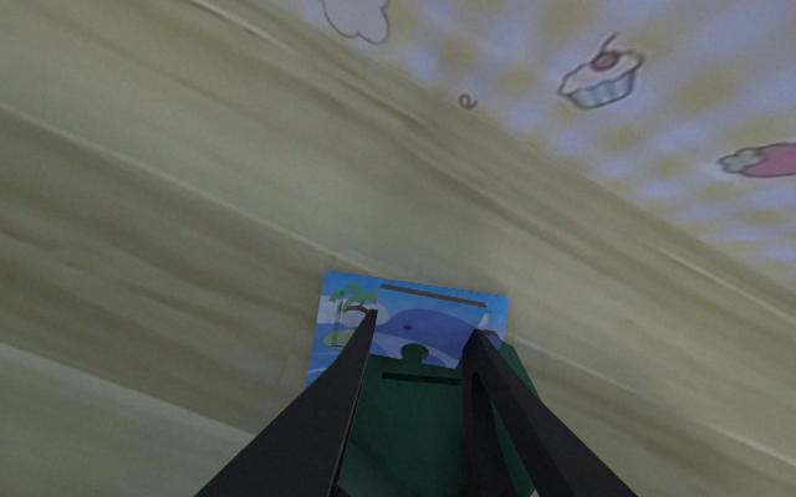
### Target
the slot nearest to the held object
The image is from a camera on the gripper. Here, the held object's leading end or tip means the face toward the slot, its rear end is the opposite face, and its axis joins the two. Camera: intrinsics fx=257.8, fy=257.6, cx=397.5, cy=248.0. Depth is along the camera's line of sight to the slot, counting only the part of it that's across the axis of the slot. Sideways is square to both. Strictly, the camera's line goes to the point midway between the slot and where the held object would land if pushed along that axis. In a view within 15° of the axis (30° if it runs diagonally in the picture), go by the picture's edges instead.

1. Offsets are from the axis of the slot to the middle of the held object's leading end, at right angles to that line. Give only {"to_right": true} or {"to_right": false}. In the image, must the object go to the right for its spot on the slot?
{"to_right": true}

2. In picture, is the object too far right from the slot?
No

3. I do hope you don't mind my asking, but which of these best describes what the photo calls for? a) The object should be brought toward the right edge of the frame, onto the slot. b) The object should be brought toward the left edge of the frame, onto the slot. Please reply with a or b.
a

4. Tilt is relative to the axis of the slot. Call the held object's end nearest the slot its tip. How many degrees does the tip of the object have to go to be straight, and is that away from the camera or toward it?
4°, toward the camera

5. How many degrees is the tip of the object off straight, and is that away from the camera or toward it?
4°, away from the camera

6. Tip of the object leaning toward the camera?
No

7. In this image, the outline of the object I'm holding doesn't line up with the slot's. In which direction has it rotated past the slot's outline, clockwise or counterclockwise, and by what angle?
Clockwise, 6°.

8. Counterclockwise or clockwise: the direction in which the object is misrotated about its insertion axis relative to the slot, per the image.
clockwise
